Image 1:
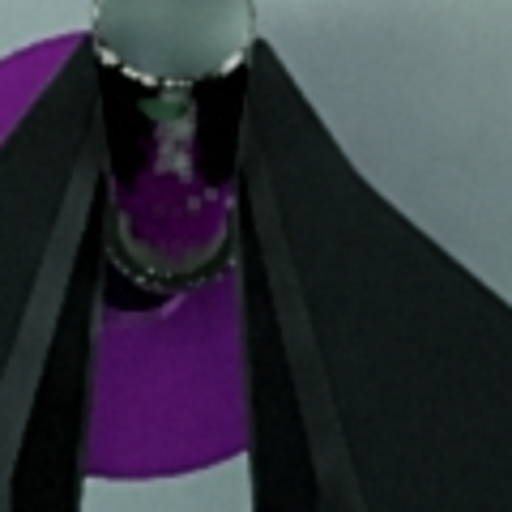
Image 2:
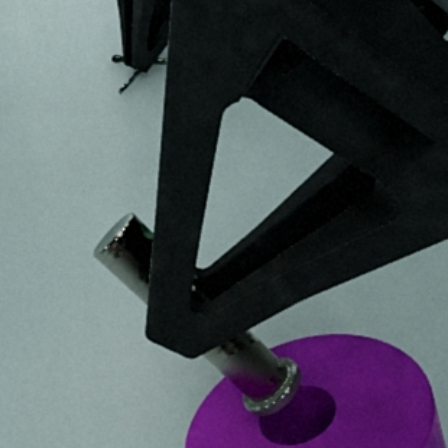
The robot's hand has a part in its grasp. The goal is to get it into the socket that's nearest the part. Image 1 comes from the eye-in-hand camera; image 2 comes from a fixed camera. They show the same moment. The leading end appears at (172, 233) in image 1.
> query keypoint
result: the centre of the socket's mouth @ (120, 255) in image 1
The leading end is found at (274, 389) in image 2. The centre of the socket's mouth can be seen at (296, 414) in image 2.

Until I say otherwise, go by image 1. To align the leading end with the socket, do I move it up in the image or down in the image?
down
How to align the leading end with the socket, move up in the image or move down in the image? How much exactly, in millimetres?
3.7 mm down
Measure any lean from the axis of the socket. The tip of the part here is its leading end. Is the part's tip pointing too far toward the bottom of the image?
Yes
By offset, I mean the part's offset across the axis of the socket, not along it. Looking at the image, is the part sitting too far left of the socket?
No
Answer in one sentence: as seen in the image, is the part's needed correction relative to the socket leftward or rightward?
Its needed correction is leftward.
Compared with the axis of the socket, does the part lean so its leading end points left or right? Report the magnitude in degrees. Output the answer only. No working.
1° left
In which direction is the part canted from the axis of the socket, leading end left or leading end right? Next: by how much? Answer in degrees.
1° left
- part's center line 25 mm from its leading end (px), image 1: (172, 173)
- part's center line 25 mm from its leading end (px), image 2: (219, 336)
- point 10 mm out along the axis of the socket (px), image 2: (284, 389)
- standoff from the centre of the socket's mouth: 4.8 mm
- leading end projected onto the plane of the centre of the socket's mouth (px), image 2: (280, 400)
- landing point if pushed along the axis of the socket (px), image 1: (172, 233)
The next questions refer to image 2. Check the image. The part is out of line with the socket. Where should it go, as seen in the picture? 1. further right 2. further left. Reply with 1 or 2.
1
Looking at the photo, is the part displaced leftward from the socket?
Yes
